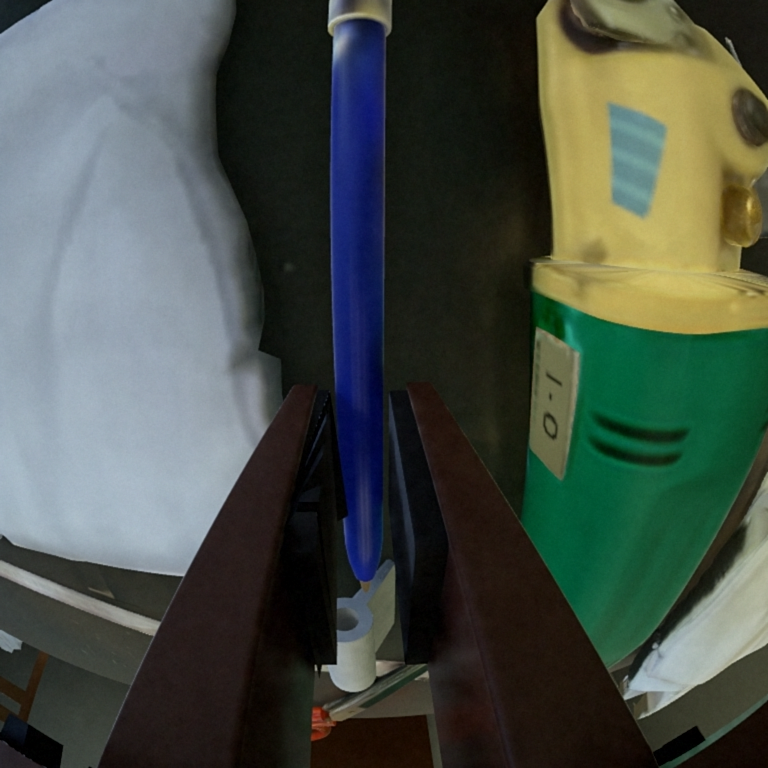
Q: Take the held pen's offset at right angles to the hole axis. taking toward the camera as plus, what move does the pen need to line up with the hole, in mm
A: -5.6 mm
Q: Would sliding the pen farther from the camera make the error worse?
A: No
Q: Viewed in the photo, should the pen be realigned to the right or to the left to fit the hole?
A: Left
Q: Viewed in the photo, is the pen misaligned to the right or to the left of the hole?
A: Right
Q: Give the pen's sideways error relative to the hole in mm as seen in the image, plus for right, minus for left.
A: +6.6 mm
